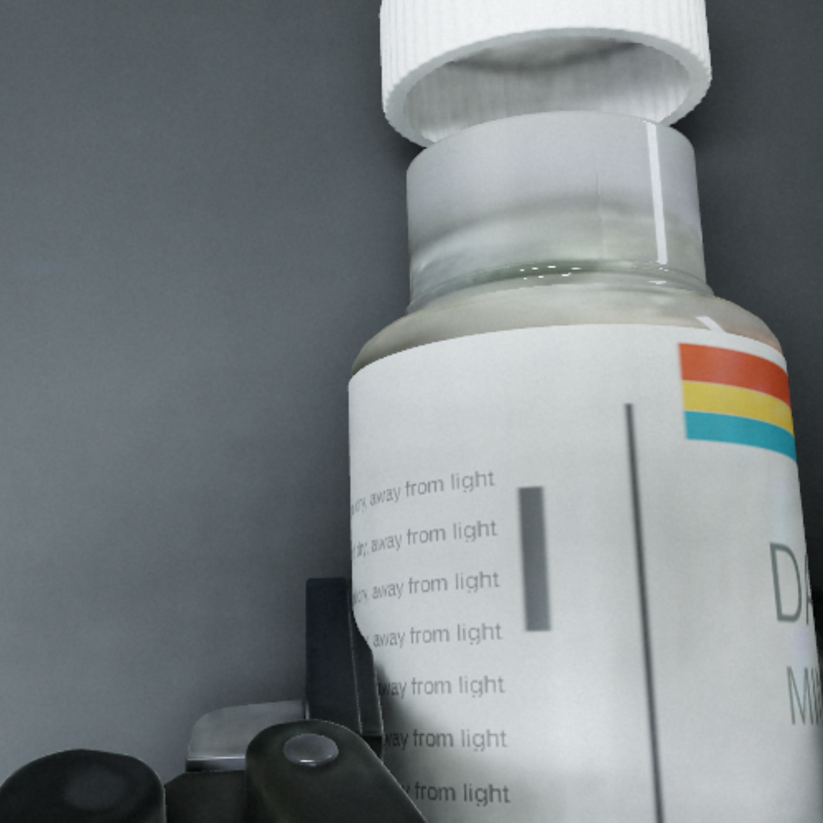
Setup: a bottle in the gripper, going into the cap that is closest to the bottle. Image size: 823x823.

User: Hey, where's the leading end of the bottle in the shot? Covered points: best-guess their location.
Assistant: [547, 171]
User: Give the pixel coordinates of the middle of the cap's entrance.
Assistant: [544, 101]
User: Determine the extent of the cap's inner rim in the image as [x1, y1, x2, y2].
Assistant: [402, 35, 690, 155]
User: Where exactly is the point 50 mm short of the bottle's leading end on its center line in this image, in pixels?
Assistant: [573, 580]
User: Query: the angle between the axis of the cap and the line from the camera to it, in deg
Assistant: 66 degrees
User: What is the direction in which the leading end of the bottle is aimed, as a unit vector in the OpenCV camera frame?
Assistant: [-0.01, -0.96, 0.26]
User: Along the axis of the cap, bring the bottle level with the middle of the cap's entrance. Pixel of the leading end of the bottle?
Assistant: [543, 107]
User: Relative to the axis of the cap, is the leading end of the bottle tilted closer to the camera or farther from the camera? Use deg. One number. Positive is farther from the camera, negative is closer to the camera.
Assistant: 1
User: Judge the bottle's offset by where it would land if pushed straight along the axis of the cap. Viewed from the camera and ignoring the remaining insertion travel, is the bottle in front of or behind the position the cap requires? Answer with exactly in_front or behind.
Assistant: behind
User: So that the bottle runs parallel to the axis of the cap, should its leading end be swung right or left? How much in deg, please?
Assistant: 0 degrees
